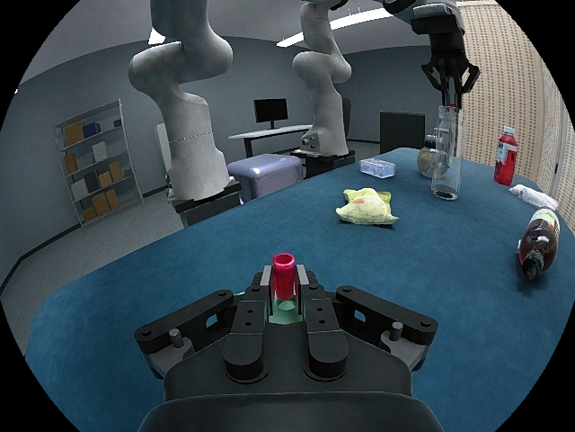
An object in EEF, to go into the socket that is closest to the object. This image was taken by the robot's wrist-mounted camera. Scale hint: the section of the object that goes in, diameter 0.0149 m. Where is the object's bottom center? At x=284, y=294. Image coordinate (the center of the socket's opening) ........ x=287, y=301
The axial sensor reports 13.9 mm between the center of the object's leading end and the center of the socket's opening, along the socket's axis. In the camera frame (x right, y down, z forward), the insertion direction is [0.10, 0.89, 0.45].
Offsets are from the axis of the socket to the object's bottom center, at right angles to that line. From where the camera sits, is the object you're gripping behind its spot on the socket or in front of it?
In front
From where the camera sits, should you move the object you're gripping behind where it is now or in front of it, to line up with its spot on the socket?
Behind
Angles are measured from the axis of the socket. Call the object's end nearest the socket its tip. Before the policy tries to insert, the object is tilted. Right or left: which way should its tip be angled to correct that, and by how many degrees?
Right, 5 degrees
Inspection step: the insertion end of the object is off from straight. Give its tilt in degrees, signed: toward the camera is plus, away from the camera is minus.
4°
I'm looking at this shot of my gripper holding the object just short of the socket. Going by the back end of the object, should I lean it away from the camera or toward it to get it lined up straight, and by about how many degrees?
Toward the camera, 4°
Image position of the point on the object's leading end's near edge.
x=286, y=301
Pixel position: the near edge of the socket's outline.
x=288, y=309
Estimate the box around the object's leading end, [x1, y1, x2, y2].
[275, 288, 293, 301]
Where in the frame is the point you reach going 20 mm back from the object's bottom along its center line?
x=284, y=275
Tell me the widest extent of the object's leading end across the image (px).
18
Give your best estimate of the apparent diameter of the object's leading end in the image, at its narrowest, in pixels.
12
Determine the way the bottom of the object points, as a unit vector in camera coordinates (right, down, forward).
[0.02, 0.92, 0.38]
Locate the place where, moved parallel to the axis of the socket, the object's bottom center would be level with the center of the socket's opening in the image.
x=286, y=305
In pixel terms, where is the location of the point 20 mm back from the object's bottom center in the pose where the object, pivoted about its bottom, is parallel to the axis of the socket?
x=282, y=277
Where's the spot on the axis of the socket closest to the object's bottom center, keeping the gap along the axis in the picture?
x=285, y=290
